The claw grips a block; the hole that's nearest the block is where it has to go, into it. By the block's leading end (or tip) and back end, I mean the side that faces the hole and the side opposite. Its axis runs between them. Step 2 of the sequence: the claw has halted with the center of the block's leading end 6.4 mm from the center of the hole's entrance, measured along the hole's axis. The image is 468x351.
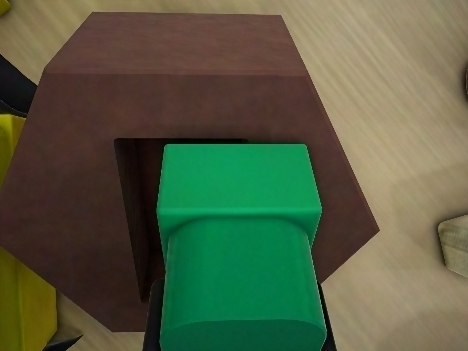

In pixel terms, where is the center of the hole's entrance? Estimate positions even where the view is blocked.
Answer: x=186, y=233

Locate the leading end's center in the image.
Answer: x=231, y=232

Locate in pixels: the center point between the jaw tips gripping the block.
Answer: x=236, y=307

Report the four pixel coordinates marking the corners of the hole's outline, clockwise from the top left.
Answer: x=112, y=138, x=249, y=138, x=239, y=301, x=141, y=303

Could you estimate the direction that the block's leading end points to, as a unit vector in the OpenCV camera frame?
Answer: [-0.04, -0.71, 0.71]

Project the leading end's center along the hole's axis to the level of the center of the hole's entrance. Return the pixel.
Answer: x=231, y=216

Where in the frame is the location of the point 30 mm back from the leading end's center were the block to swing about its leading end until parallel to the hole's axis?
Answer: x=237, y=332

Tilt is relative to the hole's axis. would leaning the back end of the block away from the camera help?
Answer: no

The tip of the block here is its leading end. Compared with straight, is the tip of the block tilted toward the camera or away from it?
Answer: The tip is tilted 8° toward the camera.

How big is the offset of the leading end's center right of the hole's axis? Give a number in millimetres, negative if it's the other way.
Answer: +12.6

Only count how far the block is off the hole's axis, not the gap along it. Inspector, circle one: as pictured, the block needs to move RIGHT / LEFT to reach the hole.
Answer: Left

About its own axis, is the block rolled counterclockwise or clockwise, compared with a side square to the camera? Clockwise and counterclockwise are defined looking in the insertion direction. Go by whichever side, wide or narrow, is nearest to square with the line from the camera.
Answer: Clockwise

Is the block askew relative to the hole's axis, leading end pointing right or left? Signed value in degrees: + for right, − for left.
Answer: 0

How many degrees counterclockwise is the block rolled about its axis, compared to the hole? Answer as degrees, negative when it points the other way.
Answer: 0

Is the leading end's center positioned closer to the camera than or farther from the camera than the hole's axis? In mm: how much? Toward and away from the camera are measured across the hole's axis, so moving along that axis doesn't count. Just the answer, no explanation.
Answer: Closer, 7.0 mm

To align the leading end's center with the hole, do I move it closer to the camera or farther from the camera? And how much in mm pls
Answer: Farther, 7.0 mm
